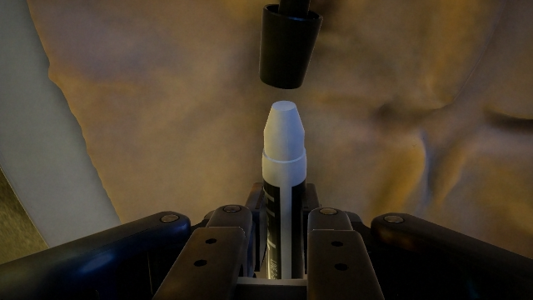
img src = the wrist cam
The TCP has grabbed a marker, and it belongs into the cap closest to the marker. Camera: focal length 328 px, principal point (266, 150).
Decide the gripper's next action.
Swing the marker's tail end 11° left, pivoting on its leading end. Shift the marker 3 mm left and 10 mm away from the camera. Then slide it straight in.
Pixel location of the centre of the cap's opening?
(280, 79)
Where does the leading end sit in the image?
(283, 105)
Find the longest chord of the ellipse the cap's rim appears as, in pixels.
41
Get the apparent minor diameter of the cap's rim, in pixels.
15
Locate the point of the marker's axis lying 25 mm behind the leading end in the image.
(284, 166)
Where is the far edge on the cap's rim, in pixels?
(282, 72)
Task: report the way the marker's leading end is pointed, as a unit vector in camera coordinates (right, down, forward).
[-0.04, -0.84, -0.54]
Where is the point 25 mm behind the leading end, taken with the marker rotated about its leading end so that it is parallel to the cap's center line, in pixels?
(272, 164)
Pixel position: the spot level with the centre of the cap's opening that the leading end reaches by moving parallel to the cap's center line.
(286, 92)
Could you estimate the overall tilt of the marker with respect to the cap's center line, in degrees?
11
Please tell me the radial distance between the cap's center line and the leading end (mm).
10
